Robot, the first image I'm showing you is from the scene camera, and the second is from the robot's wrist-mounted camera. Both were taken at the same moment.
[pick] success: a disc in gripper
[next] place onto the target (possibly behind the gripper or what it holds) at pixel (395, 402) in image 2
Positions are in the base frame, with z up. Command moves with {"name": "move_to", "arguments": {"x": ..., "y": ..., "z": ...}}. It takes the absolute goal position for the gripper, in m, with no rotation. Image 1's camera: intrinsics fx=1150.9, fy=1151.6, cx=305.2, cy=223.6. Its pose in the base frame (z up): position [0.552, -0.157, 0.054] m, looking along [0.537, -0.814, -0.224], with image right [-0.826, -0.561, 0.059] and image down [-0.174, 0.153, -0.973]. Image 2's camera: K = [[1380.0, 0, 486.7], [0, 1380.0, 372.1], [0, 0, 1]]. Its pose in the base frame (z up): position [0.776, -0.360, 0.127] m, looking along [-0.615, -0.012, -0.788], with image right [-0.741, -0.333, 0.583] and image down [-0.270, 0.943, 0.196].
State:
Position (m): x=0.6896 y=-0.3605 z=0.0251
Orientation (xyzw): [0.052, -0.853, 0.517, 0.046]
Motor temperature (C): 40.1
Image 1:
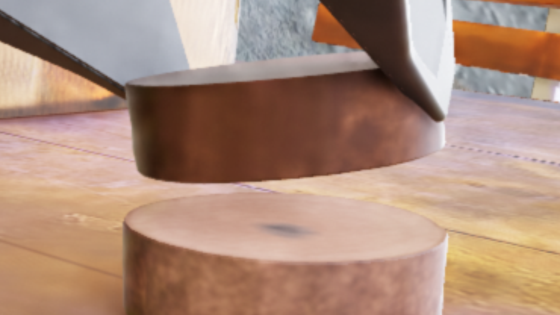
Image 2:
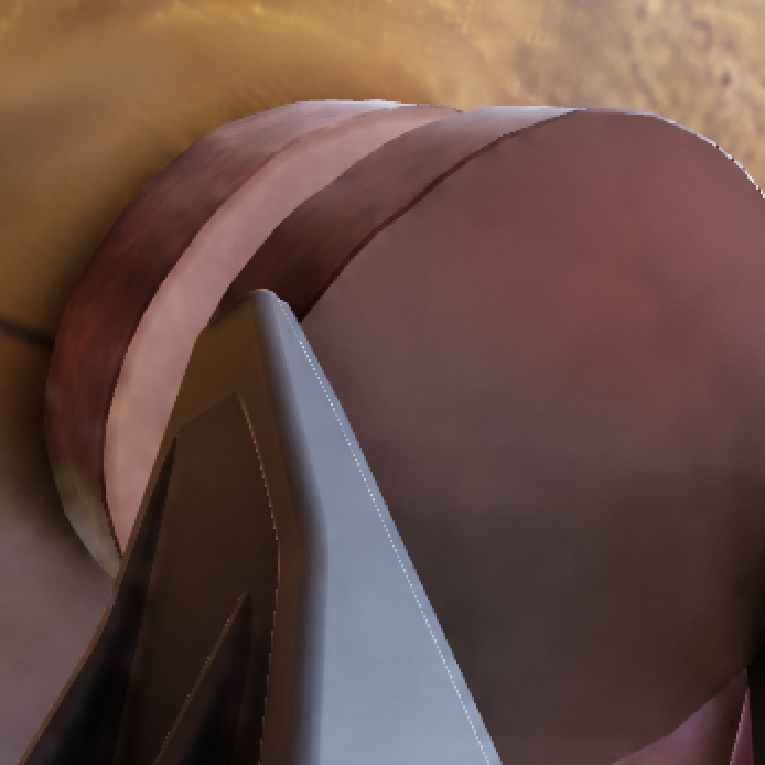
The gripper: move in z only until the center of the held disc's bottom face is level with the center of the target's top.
{"name": "move_to", "arguments": {"x": 0.6896, "y": -0.3605, "z": 0.0105}}

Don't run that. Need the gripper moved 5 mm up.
{"name": "move_to", "arguments": {"x": 0.6896, "y": -0.3605, "z": 0.0301}}
